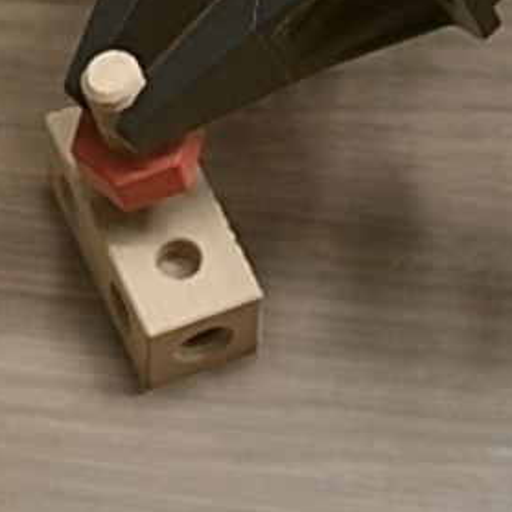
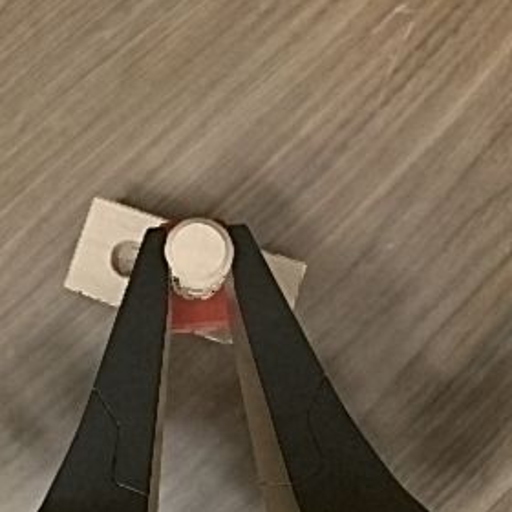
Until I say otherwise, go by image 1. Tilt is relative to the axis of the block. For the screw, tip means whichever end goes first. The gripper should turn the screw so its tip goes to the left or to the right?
So the tip goes to the left.
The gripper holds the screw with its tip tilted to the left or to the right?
The tip is tilted to the right.
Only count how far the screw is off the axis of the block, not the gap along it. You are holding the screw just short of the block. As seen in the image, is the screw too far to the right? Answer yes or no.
No
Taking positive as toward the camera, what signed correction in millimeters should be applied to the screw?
+4 mm
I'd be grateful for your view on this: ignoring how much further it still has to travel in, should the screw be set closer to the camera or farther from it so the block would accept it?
closer
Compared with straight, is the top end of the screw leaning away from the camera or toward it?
Toward
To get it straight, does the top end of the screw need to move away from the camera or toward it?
Away
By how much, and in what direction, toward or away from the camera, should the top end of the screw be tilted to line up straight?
2° away from the camera
